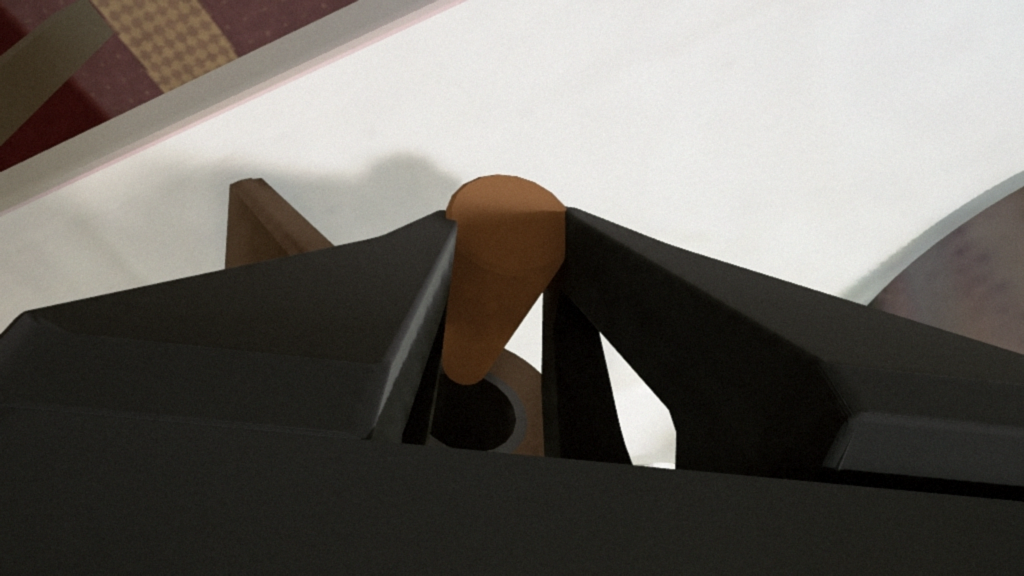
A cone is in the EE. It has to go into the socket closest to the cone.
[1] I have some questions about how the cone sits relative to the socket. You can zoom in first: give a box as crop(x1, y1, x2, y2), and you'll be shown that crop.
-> crop(240, 90, 650, 500)
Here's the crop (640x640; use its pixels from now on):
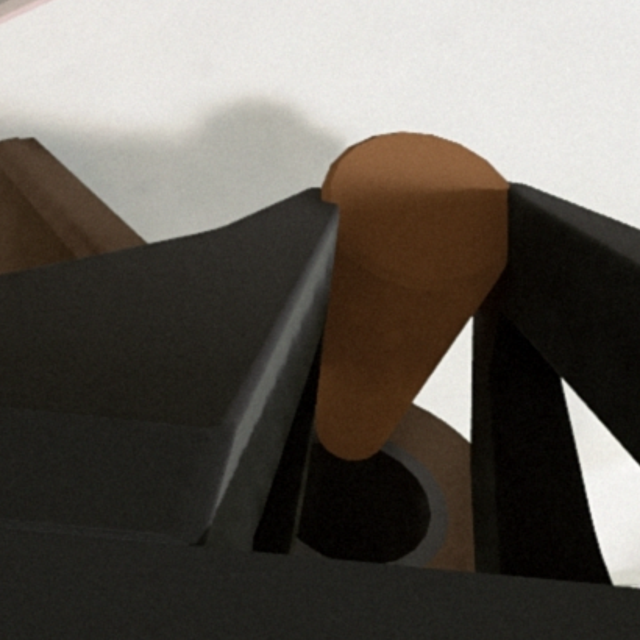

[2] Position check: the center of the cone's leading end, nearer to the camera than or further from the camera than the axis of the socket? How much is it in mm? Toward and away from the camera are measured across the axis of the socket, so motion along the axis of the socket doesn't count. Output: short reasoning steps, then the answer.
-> Leading end at (349, 434), socket at (353, 500)
Gap along the axis ≈ 1.3 mm
Pushed straight in, it lands at (347, 442)
Its miss has a component of 52.2 px further from the camera
Scale that way ≈ 6.61 px/mm
Offset = 52.2 / 6.61 = 7.9 mm
So: 7.9 mm further

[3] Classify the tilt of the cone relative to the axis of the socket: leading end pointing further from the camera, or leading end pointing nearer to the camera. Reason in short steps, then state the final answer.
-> Leading end at (349, 434)
30 mm back along its center line: (401, 273)
If it were straight, that would be at (423, 217)
The difference has a component of 49.7 px nearer to the camera
At about 6.03 px/mm, that's 49.7 / 6.03 = 8.2 mm
Its rear end leans asin(8.2 / 30) = 16° that way, so its leading end points further from the camera
So: Further

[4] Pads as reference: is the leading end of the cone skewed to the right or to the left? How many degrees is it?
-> 4° left

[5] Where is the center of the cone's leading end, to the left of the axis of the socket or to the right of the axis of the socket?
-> Left

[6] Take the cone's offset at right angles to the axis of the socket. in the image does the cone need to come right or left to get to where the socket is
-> right
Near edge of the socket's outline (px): (333, 559)
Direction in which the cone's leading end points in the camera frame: [-0.21, 0.57, 0.80]
